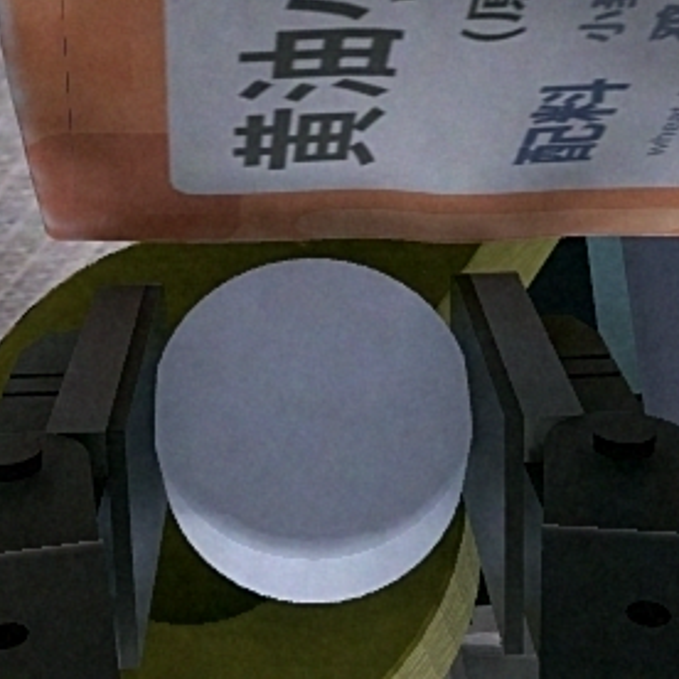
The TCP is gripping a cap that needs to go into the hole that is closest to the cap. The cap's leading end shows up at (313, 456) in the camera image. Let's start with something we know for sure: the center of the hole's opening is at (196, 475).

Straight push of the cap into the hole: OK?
No. Tilt the cap's back end 8 deg left and 8 deg toward the bottom of the picture, pivoting on its leading end. Move the cap 16 mm left and 2 mm toward the top of the picture. Then guide it straight in.

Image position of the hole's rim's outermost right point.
(337, 470)

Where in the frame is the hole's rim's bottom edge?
(191, 624)

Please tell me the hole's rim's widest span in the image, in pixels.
292

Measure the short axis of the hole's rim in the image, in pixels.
269

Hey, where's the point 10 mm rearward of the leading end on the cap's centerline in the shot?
(312, 415)

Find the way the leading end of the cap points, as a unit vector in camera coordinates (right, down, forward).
[0.02, 0.61, 0.79]

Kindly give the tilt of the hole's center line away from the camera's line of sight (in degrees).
19

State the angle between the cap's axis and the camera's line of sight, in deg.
23

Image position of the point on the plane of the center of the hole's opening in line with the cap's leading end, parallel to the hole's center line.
(330, 487)
